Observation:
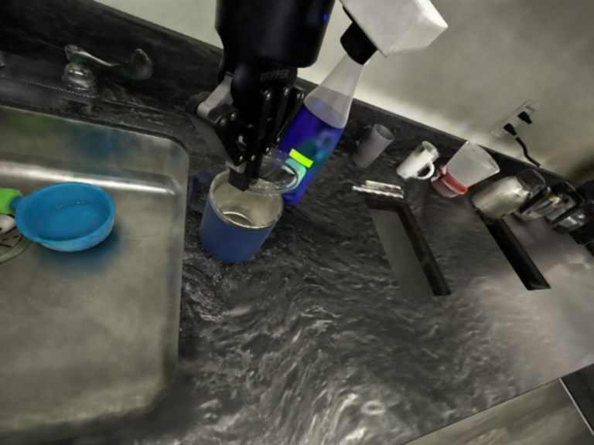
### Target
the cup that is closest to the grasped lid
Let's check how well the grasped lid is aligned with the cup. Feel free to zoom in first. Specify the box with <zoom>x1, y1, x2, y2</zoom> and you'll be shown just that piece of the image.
<zoom>180, 110, 320, 250</zoom>
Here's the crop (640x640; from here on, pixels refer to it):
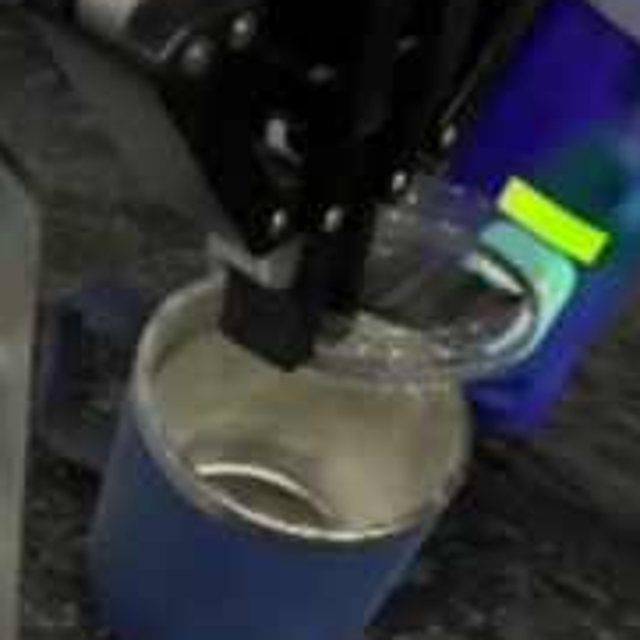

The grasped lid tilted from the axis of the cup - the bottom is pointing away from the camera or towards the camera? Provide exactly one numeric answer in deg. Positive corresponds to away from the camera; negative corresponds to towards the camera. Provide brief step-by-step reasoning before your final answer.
If it were straight, the grasped lid would be seen about 47° from end-on
It's seen about 59° from end-on
Its upper end leans 59 - 47 = 12° away from the camera, so its bottom points towards the camera
Answer: -12

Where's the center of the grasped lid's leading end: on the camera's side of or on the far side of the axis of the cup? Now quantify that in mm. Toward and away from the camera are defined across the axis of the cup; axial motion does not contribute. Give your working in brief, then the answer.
Bottom at (384, 306), cup at (315, 392)
Gap along the axis ≈ 18.0 mm
Pushed straight in, it lands at (363, 349)
Its miss has a component of 59.8 px away from the camera
Scale that way ≈ 2.7 px/mm
Offset = 59.8 / 2.7 = 22.1 mm
Answer: far side, 22.1 mm

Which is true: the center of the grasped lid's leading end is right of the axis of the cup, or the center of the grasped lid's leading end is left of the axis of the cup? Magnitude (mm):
right, 6.7 mm

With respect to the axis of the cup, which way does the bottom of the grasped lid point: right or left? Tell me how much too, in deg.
right, 17°

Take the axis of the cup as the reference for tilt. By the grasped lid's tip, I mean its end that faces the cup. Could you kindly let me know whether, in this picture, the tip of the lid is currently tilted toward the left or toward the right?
The tip is tilted toward the right.

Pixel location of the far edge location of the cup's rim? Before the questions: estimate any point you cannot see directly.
(362, 294)

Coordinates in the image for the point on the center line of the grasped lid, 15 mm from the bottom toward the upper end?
(389, 255)

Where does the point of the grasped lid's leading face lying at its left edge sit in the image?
(235, 276)

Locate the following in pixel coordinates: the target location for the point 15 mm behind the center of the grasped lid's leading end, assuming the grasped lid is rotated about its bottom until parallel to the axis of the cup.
(403, 267)
